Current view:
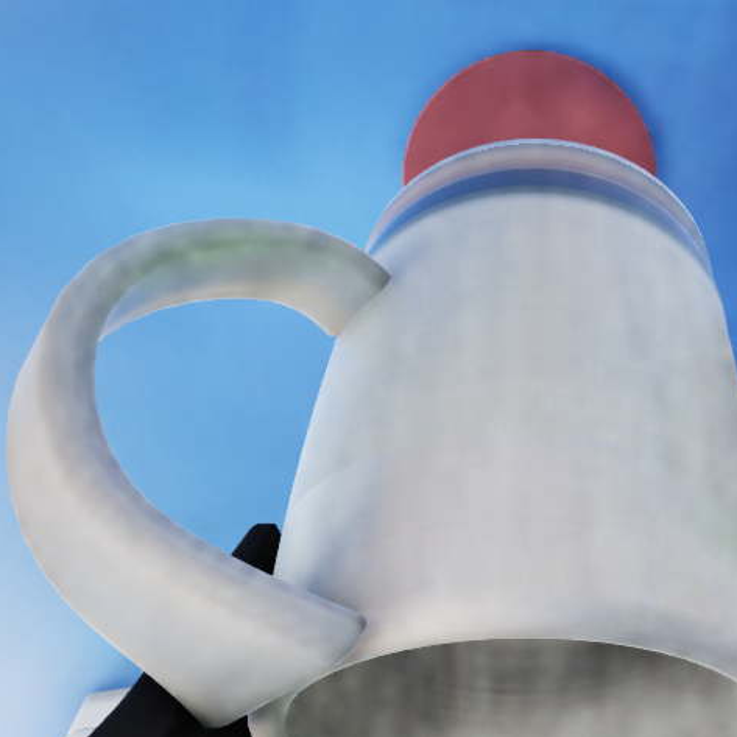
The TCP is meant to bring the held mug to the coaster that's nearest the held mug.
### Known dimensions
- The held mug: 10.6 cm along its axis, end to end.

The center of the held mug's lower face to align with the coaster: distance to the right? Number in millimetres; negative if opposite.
+6.8
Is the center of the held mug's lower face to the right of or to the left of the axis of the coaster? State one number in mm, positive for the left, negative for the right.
+6.8
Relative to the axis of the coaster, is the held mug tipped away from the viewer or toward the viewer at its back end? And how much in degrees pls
Away, 13°
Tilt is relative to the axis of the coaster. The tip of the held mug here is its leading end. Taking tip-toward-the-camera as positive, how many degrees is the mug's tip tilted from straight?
13 degrees
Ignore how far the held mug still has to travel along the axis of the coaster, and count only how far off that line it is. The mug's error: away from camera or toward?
Toward the camera.
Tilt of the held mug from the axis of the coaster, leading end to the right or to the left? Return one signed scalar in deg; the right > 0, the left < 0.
+8
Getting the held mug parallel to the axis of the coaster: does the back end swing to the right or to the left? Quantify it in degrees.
Right, 8°
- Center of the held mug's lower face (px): [537, 300]
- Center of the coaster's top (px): [532, 187]
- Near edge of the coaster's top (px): [496, 53]
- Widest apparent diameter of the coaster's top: 255 px
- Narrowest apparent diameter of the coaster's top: 253 px
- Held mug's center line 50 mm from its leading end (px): [537, 463]
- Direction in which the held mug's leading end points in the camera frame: [-0.03, -0.67, 0.74]
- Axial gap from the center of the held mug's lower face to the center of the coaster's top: 100.9 mm
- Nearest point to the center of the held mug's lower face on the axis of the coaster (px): [567, 299]
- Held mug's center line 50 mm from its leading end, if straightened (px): [562, 409]
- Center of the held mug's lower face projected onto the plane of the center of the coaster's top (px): [511, 187]
